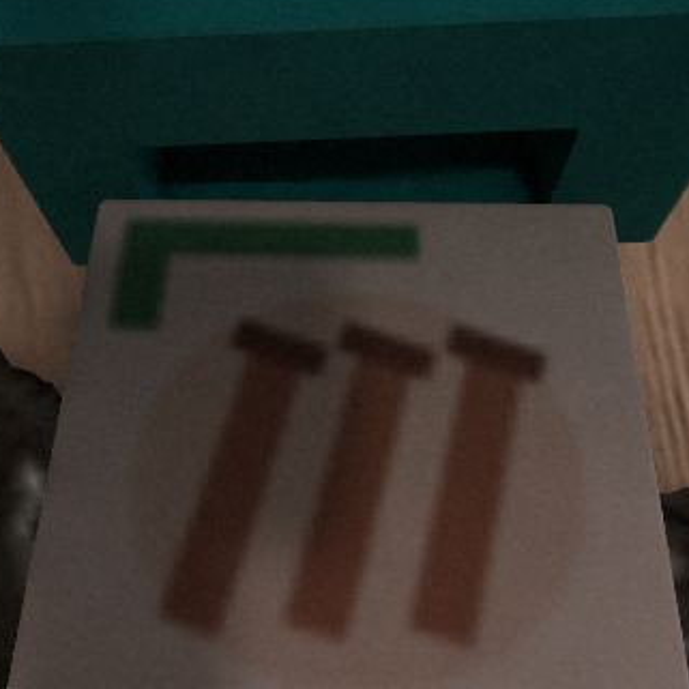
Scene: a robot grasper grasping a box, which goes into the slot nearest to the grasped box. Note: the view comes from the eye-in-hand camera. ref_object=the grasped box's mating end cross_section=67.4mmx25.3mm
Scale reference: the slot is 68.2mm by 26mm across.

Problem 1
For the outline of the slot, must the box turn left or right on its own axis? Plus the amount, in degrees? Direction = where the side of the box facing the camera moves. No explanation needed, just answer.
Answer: 0 degrees
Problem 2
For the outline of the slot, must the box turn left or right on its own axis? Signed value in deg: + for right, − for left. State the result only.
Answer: 0
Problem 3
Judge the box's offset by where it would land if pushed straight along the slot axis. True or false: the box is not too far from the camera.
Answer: True
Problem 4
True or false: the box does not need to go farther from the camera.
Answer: False
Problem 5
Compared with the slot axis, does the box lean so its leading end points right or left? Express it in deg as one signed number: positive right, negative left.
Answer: +3
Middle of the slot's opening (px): (348, 186)
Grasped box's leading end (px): (350, 246)
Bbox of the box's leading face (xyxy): [96, 196, 613, 289]
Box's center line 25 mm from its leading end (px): (349, 414)
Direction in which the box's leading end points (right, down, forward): [0.03, -0.87, 0.48]
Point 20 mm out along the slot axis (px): (355, 298)
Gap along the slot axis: 1.60 cm
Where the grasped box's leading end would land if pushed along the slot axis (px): (345, 154)
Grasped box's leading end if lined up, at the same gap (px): (353, 274)
